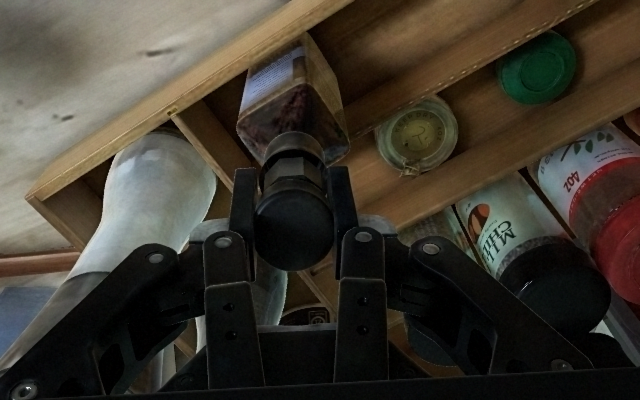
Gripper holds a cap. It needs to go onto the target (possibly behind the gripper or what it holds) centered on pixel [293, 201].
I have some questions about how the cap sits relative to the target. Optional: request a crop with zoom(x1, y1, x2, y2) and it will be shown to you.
zoom(230, 120, 380, 270)
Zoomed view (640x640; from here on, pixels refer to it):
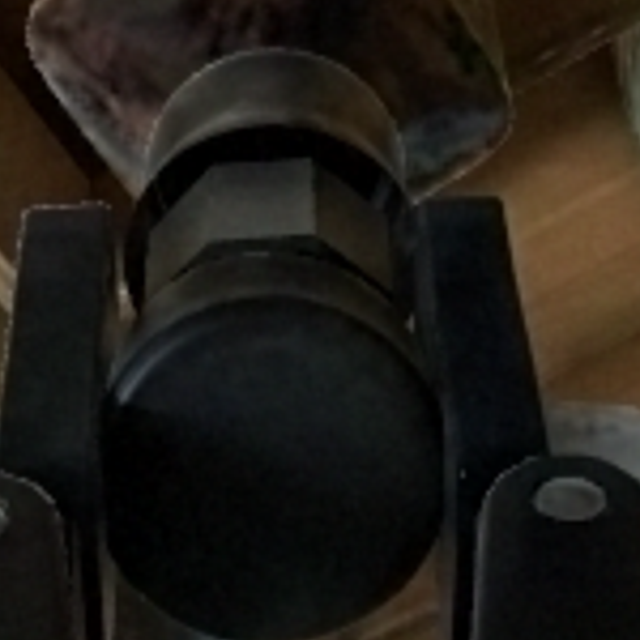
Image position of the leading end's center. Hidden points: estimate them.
(269, 411)
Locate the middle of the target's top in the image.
(272, 347)
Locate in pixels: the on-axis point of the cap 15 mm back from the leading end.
(271, 465)
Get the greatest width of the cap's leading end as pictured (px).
328 px
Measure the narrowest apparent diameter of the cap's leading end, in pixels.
315 px
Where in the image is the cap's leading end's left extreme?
(103, 412)
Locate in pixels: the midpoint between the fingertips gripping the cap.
(262, 294)
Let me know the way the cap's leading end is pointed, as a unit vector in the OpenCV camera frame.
[-0.06, -0.25, 0.97]
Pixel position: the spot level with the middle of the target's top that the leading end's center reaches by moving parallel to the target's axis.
(269, 374)
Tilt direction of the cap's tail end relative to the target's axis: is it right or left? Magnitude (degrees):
right, 1°
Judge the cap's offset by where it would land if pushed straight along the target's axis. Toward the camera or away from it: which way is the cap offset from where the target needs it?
Away
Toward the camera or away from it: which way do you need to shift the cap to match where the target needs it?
Toward
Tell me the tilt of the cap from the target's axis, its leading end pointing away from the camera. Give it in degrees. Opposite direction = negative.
16
